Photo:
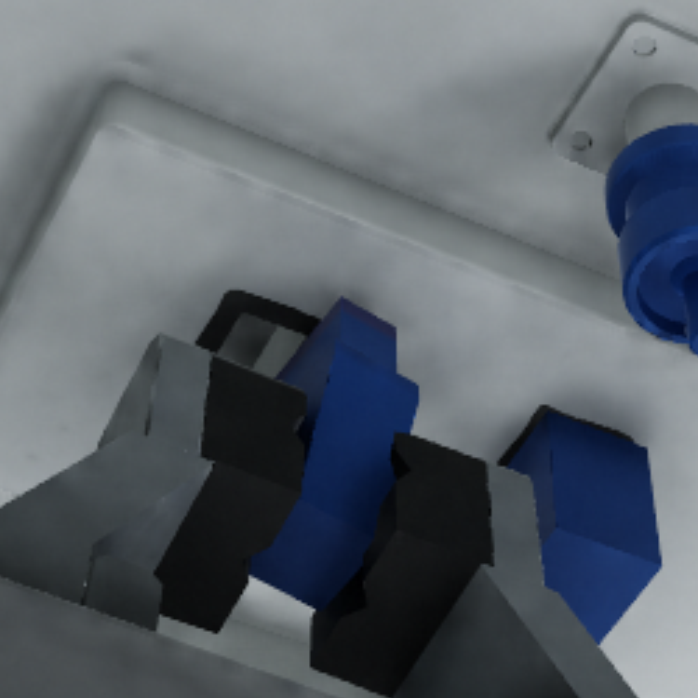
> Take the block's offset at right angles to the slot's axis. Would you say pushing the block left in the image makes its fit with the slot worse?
No

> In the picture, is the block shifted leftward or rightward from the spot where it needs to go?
It's shifted rightward.

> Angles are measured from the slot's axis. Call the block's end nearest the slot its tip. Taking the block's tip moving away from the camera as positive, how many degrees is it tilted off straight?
6°

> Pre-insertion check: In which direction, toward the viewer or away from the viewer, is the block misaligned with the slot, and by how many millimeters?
Toward the viewer, 6 mm

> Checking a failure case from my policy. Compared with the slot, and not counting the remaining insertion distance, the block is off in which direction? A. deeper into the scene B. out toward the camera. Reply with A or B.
B

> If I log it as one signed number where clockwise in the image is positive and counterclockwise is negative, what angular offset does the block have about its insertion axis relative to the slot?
8°

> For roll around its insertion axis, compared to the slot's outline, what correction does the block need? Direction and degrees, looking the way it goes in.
Counterclockwise 8°

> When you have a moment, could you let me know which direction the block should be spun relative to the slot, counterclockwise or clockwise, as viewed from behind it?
Counterclockwise
